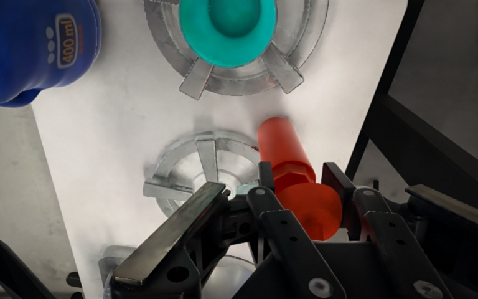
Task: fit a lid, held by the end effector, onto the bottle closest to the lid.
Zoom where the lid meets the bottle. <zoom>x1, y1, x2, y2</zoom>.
<zoom>230, 70, 420, 260</zoom>
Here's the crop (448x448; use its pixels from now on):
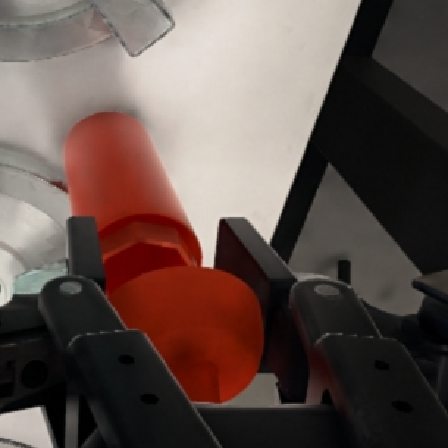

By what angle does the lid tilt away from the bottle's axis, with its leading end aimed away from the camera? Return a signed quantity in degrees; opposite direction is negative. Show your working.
If it were straight, the lid would be seen about 43° from end-on
It's seen about 50° from end-on
Its back end leans 50 - 43 = 7° farther from the camera, so its leading end points closer to the camera
Final answer: -7

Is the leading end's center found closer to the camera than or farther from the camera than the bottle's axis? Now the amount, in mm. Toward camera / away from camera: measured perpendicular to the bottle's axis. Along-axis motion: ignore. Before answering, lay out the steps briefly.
Leading end at [175, 323], bottle at [144, 281]
Gap along the axis ≈ 34.6 mm
Pushed straight on, it lands at [153, 233]
Its miss has a component of 45.4 px closer to the camera
Scale that way ≈ 3.02 px/mm
Offset = 45.4 / 3.02 = 15.0 mm
Final answer: Closer, 15.0 mm

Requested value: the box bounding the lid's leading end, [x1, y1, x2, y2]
[93, 264, 260, 374]

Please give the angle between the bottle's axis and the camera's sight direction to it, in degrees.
39°

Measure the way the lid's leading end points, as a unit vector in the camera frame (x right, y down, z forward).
[0.01, -0.61, 0.79]

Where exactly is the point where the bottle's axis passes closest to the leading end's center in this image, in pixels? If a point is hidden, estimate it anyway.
[163, 376]

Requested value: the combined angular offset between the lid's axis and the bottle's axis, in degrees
8°

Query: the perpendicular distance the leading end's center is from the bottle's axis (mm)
15.8 mm
